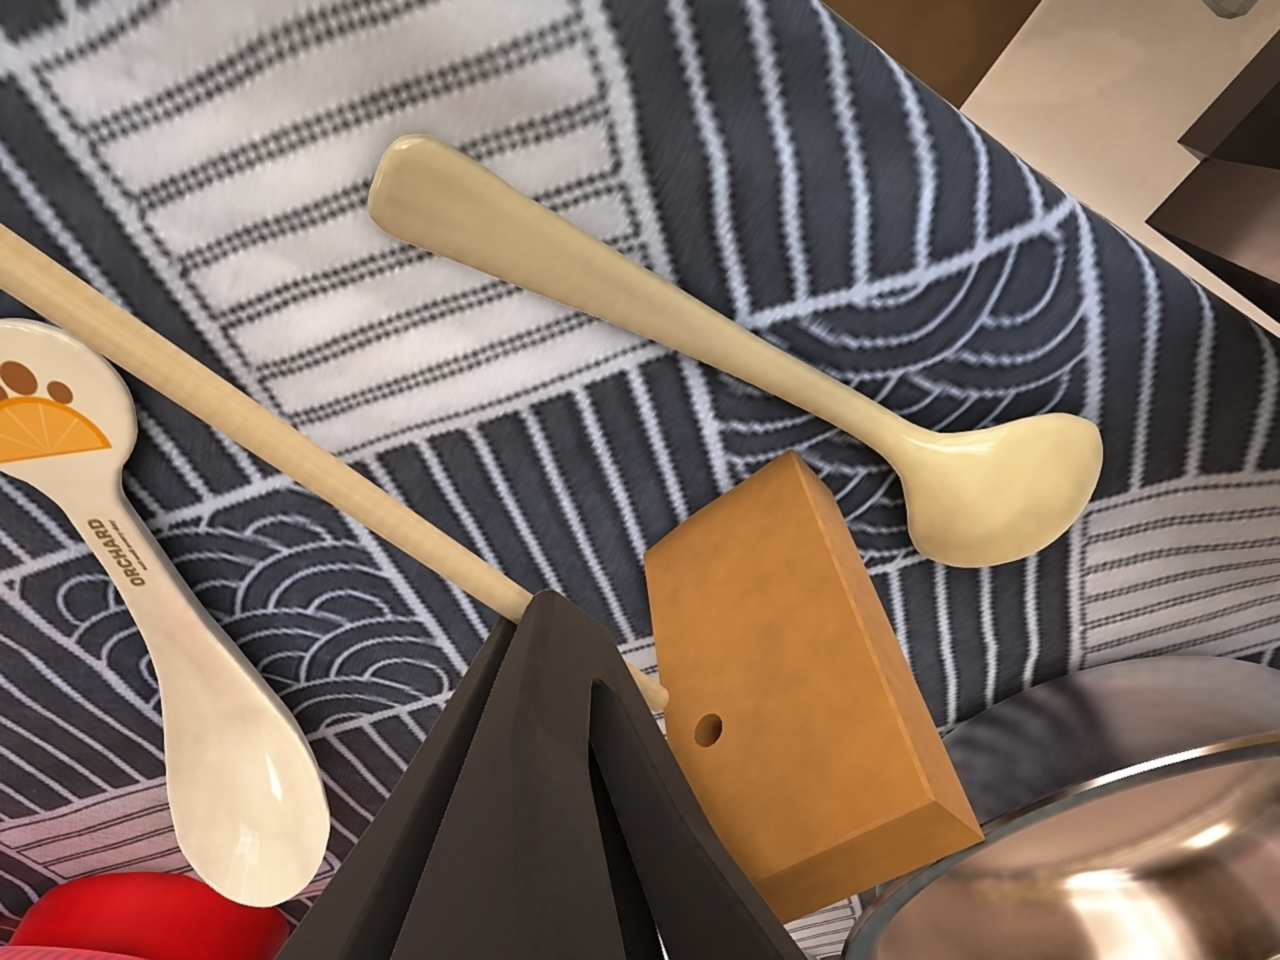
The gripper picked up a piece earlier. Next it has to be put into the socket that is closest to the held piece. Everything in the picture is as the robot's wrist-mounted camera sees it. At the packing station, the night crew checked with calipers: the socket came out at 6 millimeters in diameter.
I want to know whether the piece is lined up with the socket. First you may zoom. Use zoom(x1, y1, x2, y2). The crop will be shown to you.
zoom(620, 650, 750, 780)
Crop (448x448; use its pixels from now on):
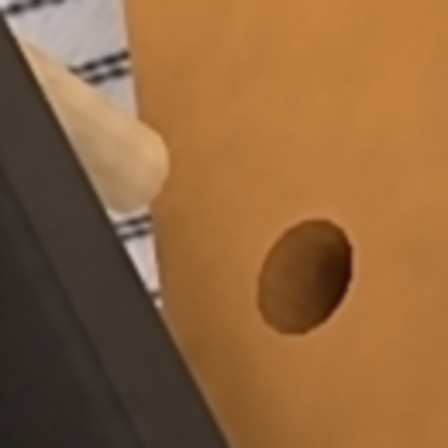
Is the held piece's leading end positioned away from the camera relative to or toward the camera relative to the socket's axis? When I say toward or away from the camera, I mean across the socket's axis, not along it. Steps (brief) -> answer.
Leading end at (138, 176), socket at (304, 276)
Gap along the axis ≈ 11.0 mm
Pushed straight in, it lands at (277, 268)
Its miss has a component of 27.4 px away from the camera
Scale that way ≈ 14.79 px/mm
Offset = 27.4 / 14.79 = 1.9 mm
=> away
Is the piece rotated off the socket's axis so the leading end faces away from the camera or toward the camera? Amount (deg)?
away, 5°
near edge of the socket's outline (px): (342, 301)
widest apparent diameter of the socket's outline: 123 px
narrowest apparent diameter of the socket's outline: 88 px
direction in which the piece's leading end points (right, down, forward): [0.59, 0.56, 0.58]
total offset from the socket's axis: 1.9 mm
